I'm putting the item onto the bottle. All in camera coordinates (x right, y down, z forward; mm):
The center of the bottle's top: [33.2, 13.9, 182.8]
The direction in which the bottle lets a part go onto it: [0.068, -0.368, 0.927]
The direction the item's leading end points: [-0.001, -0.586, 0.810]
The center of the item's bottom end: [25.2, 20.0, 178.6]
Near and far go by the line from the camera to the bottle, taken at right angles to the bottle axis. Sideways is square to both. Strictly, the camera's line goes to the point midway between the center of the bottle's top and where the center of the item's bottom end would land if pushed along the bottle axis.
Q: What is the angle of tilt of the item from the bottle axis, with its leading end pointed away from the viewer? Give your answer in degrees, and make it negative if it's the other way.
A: -15

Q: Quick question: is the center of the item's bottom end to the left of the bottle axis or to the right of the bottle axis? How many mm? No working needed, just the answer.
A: 8.3 mm left

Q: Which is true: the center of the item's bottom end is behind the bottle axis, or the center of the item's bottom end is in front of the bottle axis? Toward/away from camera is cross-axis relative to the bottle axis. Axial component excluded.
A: Behind

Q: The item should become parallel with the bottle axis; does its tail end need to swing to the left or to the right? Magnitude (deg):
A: 1° left
